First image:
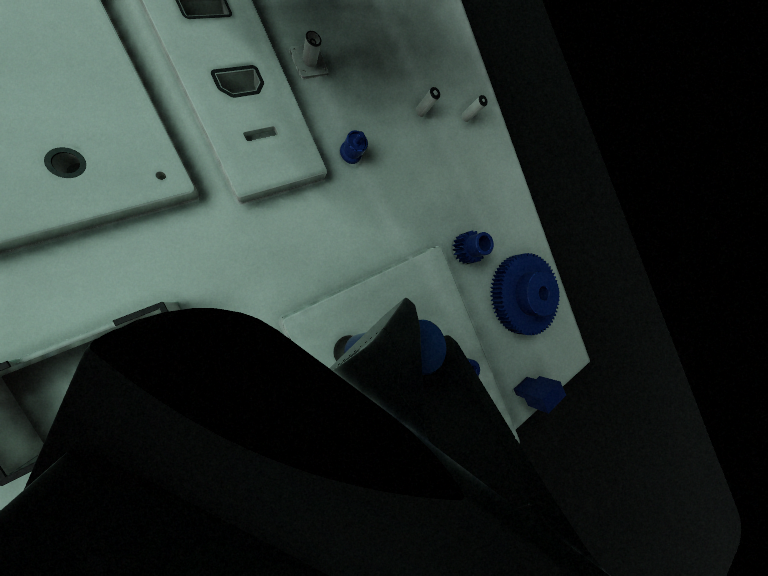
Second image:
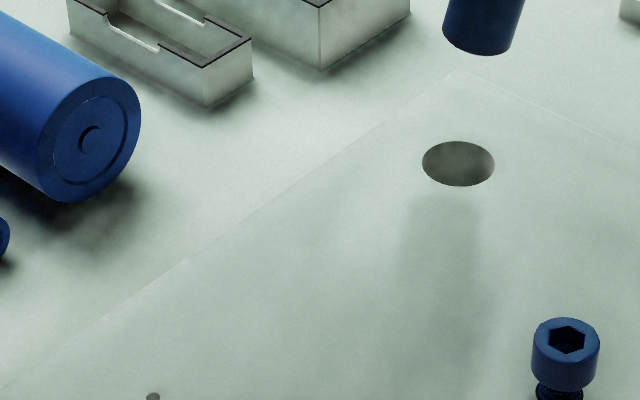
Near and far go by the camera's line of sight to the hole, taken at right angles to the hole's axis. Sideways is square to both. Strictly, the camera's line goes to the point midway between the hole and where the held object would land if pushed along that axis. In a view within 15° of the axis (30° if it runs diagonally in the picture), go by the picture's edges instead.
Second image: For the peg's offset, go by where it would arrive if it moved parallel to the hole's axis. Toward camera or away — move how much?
5 mm toward the camera.

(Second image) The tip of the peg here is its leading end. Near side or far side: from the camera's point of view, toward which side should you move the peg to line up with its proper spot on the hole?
Near side

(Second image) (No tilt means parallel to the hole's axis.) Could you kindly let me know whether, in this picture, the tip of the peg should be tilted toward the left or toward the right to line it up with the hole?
The tip should be tilted toward the right.

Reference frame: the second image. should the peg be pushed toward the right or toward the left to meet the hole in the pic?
toward the left

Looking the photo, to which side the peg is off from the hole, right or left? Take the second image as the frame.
Right
